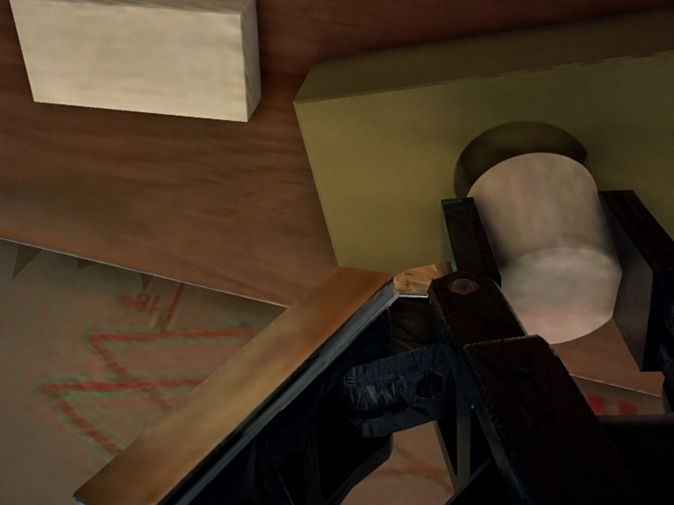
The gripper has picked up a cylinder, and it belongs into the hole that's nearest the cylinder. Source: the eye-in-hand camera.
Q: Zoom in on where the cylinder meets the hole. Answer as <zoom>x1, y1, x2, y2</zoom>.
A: <zoom>390, 70, 670, 350</zoom>
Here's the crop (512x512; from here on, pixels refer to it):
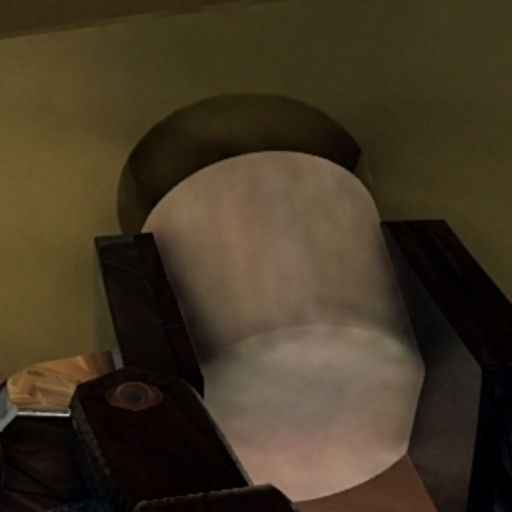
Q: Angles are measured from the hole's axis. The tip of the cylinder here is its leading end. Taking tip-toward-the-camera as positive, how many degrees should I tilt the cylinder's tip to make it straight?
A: -10 degrees
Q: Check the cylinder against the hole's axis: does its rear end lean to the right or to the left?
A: Right
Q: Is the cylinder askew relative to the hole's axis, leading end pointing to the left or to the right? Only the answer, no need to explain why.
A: Left
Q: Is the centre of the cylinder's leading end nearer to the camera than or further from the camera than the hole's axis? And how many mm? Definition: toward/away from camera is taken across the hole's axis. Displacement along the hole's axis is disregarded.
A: Nearer, 0.6 mm
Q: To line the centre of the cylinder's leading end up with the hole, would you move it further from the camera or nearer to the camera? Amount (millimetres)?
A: Further, 0.6 mm
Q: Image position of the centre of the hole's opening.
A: (242, 204)
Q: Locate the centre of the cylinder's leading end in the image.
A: (255, 242)
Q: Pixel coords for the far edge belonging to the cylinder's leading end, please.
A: (252, 326)
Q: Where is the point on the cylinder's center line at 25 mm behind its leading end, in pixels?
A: (293, 393)
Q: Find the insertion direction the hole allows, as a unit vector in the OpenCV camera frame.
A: [0.19, -0.58, 0.79]
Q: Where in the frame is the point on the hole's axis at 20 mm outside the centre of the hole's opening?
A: (242, 290)
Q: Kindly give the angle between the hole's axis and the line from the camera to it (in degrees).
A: 30 degrees
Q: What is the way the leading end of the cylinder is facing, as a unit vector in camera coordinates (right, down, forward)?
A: [0.01, -0.71, 0.71]
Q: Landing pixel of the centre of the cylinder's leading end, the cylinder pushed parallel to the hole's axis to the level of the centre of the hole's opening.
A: (254, 200)
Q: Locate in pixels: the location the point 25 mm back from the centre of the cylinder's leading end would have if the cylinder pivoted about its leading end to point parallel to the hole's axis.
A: (257, 364)
